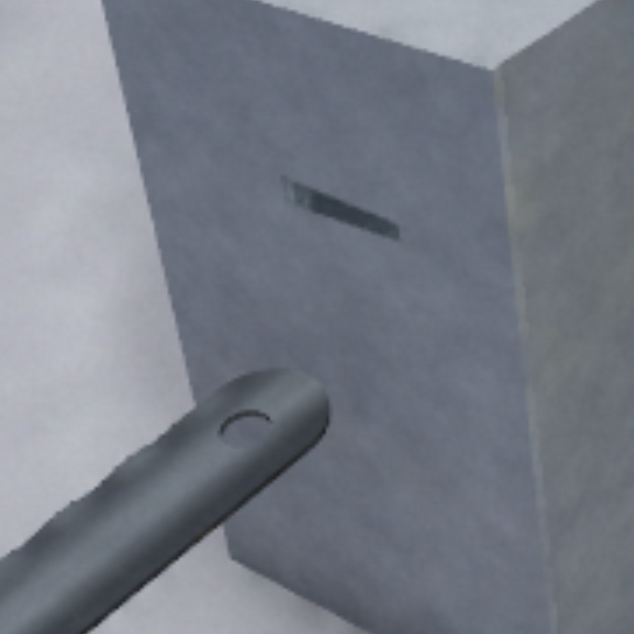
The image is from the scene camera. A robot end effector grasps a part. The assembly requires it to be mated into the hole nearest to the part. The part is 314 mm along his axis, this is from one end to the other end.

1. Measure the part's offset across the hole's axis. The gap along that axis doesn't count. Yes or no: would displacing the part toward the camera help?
No

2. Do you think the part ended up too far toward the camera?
Yes

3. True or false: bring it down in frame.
False

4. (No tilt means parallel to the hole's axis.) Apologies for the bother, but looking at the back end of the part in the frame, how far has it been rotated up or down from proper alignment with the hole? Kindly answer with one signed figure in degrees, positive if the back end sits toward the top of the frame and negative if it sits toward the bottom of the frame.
-2.6°

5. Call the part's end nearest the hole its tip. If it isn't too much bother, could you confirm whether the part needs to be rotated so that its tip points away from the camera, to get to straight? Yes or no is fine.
Yes

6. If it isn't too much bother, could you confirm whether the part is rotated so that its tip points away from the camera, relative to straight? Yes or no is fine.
No

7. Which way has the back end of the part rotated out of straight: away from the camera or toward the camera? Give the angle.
Away from the camera, 7.8°
